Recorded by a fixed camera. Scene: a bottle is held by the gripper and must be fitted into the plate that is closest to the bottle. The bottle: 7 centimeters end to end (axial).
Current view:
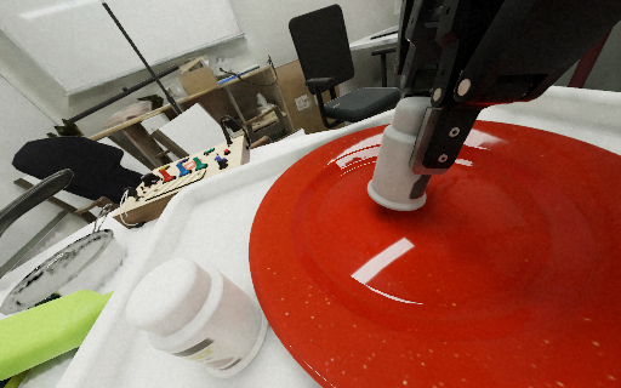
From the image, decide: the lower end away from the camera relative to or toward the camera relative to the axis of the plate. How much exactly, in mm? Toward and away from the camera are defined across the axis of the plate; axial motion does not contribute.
1.2 mm away
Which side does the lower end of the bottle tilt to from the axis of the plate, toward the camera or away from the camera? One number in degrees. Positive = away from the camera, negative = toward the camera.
-6
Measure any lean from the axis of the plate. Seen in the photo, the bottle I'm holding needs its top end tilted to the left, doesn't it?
Yes
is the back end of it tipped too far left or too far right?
right
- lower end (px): (394, 192)
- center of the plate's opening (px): (399, 199)
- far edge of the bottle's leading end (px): (394, 178)
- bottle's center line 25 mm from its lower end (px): (403, 166)
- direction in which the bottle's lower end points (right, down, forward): [0.02, 0.78, 0.62]
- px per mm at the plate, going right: 1.3
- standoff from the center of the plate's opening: 5.9 mm
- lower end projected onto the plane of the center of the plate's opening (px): (394, 198)
